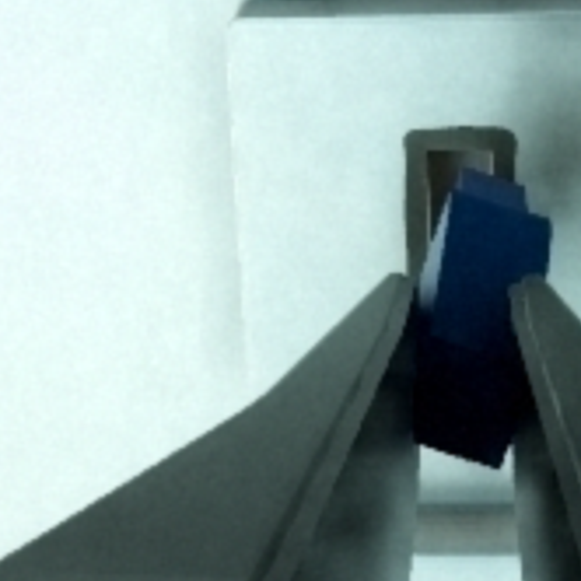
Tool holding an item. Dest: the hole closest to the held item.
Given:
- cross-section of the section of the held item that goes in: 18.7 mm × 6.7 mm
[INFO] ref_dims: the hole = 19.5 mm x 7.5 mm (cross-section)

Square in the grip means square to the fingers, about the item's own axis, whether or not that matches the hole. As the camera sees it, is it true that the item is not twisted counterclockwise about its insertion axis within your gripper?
Yes
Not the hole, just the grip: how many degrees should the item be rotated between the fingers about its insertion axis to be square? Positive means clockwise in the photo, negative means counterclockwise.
-19°
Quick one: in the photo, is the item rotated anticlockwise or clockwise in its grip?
It's rotated clockwise in its grip.
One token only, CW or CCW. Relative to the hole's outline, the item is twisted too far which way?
CW
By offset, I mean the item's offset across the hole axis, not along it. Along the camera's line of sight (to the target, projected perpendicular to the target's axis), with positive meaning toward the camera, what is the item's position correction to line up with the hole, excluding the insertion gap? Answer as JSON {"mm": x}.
{"mm": -1.9}
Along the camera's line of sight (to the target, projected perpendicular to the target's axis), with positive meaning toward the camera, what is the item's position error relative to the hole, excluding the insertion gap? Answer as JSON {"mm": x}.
{"mm": 1.9}
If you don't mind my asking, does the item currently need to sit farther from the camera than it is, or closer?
farther
